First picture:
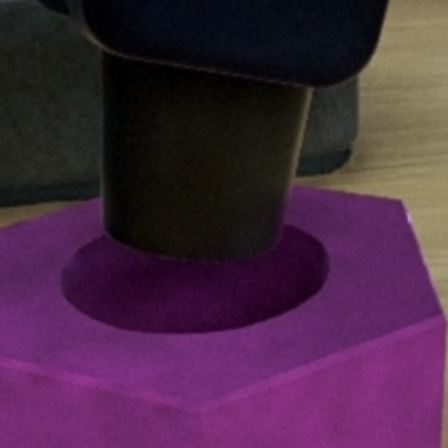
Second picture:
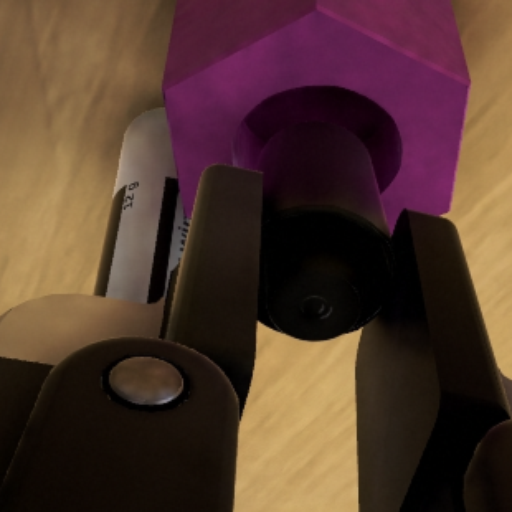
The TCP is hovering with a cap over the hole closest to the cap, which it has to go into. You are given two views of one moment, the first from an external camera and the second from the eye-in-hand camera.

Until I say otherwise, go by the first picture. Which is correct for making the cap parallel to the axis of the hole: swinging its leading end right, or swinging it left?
right
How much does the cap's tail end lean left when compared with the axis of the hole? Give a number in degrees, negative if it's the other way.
-9
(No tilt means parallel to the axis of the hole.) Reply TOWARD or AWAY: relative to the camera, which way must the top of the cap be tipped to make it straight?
TOWARD
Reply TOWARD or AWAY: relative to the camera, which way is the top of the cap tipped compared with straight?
AWAY
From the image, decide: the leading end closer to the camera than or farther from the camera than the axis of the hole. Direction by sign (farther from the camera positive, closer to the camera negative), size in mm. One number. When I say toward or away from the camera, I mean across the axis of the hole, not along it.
0.4
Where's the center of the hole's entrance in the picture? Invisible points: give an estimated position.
(193, 268)
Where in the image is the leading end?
(190, 232)
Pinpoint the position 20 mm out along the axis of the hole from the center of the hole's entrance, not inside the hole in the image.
(179, 35)
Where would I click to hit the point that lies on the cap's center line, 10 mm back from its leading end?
(202, 113)
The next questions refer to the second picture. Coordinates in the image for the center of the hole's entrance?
(317, 156)
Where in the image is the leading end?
(314, 171)
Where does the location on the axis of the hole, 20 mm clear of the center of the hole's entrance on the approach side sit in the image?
(320, 267)
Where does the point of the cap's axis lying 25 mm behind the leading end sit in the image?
(314, 291)
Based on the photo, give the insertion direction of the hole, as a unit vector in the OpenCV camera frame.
[-0.03, -0.74, 0.67]
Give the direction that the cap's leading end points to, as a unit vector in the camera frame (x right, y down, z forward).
[-0.01, -0.61, 0.80]
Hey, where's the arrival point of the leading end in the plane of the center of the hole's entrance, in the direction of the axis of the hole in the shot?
(314, 155)
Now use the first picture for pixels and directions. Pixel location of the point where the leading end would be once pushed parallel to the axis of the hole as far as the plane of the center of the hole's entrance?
(192, 266)
